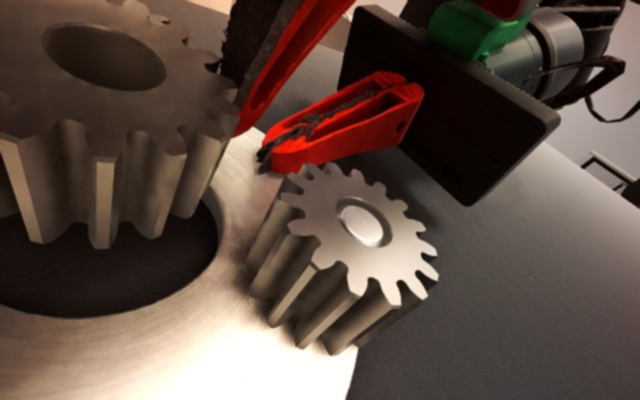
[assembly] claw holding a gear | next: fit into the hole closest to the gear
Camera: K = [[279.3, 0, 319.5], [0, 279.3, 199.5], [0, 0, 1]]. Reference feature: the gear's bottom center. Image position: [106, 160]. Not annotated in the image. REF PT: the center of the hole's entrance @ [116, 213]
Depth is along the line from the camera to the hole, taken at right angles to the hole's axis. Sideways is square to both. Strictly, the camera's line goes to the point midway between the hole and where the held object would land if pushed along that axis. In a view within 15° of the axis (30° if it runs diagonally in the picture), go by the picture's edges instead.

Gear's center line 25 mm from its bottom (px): [110, 59]
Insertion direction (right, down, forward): [-0.43, 0.68, 0.59]
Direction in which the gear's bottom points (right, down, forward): [-0.52, 0.55, 0.65]
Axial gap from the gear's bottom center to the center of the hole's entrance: 13 mm
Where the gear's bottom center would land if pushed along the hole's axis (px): [107, 201]
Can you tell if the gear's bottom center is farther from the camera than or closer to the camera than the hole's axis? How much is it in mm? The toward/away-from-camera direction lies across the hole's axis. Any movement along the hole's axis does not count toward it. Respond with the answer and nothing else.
Farther, 4 mm
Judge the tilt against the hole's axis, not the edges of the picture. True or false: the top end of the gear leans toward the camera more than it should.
True
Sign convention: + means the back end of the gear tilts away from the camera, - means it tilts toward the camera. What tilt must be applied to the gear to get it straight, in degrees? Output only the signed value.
+10
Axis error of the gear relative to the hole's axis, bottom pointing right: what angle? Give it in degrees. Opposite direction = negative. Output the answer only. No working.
-2
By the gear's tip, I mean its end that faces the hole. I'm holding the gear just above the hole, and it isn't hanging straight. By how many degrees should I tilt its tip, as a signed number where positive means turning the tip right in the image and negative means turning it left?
2°
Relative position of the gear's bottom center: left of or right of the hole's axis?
Left
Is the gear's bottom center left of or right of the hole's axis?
Left
